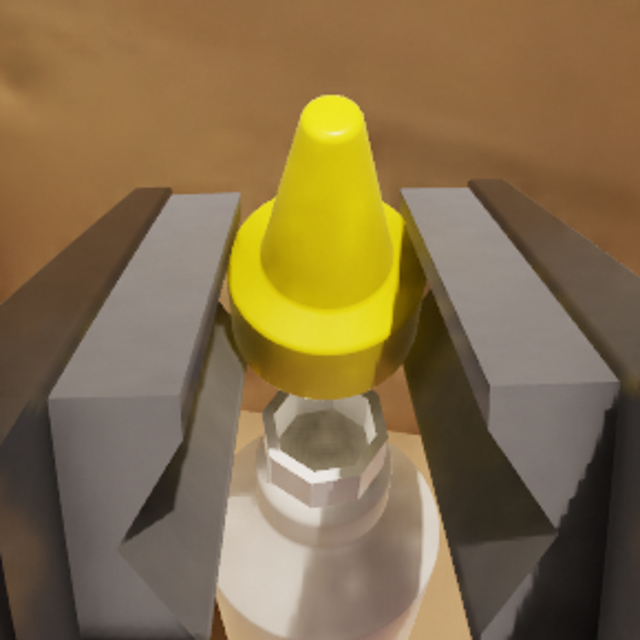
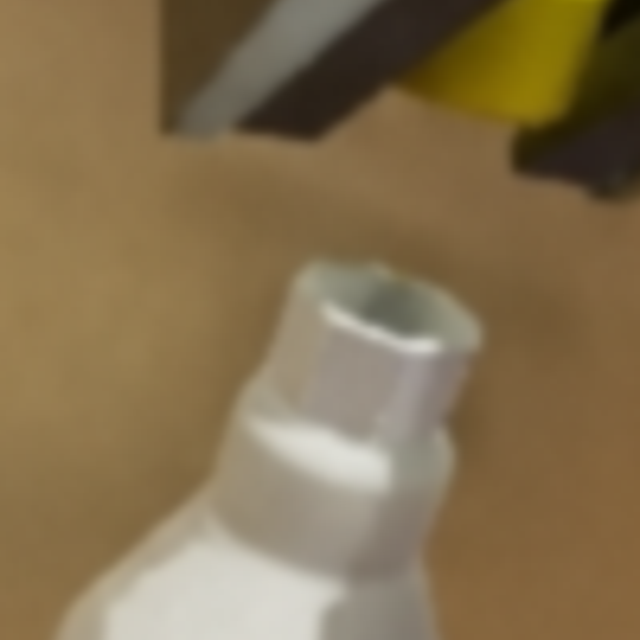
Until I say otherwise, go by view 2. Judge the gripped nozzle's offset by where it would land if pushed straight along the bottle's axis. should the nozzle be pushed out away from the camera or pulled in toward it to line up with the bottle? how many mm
pulled in toward the camera, 3.7 mm
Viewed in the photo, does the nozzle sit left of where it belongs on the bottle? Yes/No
Yes
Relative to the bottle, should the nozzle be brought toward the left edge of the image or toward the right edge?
It should be brought toward the right edge.
